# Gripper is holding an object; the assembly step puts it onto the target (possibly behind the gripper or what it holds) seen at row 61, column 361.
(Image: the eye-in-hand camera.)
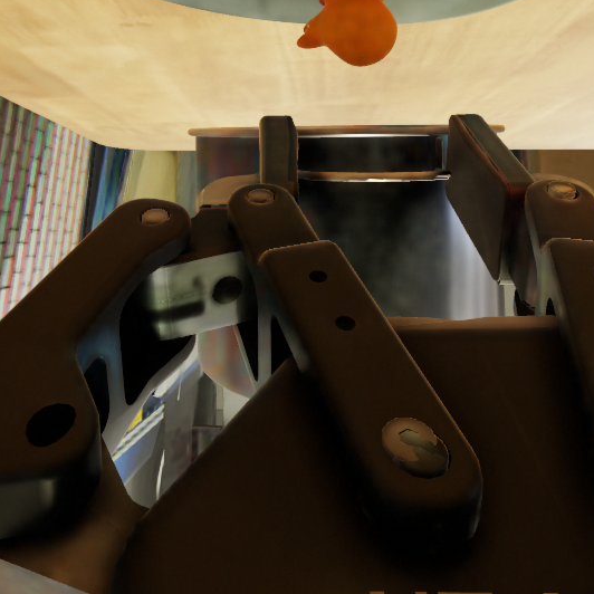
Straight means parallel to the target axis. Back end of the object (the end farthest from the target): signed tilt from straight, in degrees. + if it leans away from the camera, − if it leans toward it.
10°
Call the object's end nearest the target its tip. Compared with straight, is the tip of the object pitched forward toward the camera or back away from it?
The tip is pitched forward toward the camera.
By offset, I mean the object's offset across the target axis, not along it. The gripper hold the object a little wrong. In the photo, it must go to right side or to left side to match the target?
Right side
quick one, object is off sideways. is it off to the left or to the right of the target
to the left
